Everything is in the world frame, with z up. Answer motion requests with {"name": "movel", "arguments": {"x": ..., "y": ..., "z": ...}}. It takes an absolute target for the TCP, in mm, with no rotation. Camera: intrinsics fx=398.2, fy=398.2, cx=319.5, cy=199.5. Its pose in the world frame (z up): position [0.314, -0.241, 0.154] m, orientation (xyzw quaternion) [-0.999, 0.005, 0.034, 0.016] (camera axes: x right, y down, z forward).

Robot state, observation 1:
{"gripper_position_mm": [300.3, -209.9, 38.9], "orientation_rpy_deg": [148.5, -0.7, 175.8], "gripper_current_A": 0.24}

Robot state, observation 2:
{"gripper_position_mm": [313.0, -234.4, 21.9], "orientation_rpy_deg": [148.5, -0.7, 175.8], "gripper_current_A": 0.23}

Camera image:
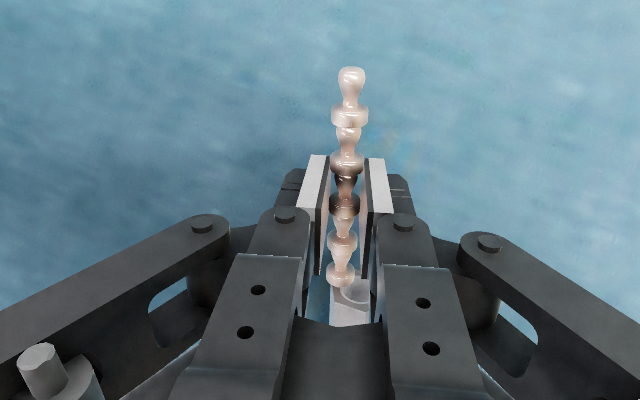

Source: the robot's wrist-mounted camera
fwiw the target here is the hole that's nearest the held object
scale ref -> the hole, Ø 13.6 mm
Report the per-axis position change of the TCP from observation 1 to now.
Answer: [12.7, -24.5, -17.0]
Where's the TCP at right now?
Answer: [313.0, -234.4, 21.9]
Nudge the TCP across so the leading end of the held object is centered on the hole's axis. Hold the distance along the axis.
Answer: {"name": "movel", "arguments": {"x": 320.6, "y": -237.1, "z": 25.4}}
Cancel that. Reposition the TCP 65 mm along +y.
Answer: {"name": "movel", "arguments": {"x": 313.0, "y": -169.4, "z": 21.9}}
